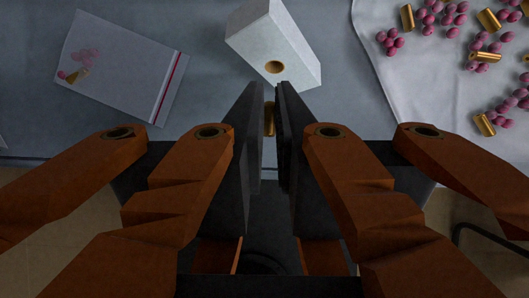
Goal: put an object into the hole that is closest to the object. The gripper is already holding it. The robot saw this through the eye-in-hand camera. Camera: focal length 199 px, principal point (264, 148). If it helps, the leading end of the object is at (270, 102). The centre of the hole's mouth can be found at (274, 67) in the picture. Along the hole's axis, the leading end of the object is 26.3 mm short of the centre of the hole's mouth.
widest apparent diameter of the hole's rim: 18 px
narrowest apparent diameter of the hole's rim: 12 px
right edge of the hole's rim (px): (283, 67)
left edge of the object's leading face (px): (263, 102)
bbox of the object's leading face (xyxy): [263, 100, 276, 104]
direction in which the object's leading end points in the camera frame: [0.04, -1.00, 0.06]
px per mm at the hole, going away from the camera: 1.1
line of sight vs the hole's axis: 50 deg
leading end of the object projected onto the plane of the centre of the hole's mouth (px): (272, 63)
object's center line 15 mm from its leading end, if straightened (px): (268, 126)

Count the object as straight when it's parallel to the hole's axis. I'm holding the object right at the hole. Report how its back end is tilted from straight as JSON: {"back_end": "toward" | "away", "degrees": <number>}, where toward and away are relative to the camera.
{"back_end": "away", "degrees": 14}

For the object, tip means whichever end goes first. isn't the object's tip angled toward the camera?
yes

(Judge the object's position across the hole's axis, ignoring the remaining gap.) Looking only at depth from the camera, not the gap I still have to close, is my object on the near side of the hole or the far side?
It's on the near side.
